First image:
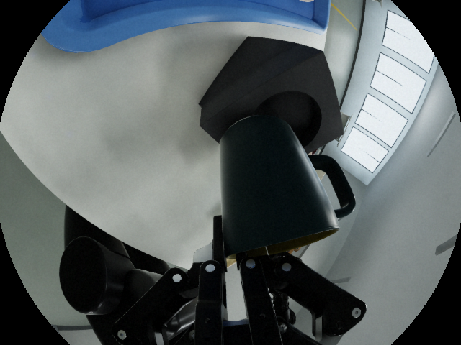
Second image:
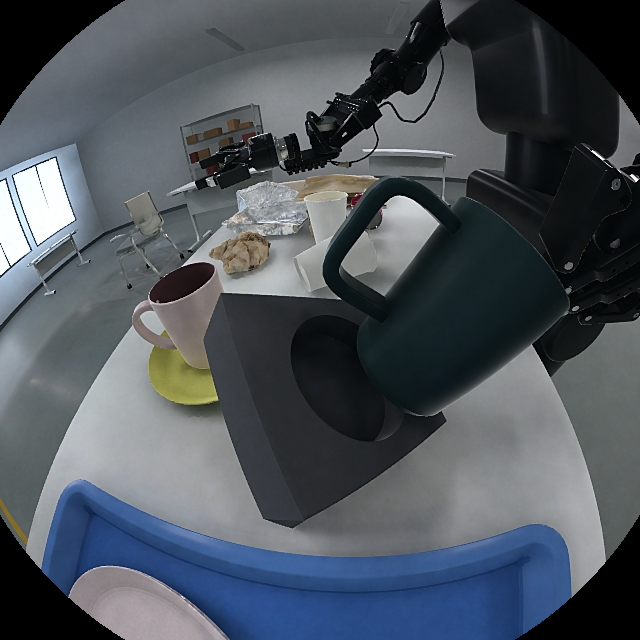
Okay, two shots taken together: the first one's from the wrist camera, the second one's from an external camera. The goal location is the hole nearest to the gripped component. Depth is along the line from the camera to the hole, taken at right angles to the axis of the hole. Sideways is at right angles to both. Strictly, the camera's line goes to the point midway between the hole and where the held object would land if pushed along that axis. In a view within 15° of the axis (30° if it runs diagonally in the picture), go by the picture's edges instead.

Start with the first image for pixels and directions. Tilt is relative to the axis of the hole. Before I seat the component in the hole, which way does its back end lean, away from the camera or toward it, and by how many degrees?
Away from the camera, by 5 degrees.
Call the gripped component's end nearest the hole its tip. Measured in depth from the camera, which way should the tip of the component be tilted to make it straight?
Away from the camera
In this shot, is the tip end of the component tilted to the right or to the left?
It's tilted to the right.
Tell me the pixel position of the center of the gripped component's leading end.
(256, 143)
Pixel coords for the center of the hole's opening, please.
(287, 127)
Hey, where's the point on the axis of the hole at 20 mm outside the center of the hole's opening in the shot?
(294, 140)
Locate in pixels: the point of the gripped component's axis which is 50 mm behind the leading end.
(268, 186)
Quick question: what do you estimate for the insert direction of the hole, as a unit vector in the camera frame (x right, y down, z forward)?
[-0.10, -0.76, 0.64]
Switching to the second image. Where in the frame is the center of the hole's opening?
(355, 372)
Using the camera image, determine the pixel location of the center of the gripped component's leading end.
(399, 368)
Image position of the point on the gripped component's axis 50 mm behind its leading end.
(456, 315)
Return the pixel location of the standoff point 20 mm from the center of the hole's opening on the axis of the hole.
(379, 353)
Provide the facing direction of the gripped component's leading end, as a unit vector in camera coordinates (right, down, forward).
[-0.52, 0.67, 0.53]
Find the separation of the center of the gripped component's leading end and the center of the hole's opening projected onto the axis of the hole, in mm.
4.5 mm
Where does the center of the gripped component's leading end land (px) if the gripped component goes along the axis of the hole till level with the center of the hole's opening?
(394, 372)
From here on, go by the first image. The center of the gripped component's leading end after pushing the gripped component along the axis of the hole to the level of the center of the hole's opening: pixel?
(255, 140)
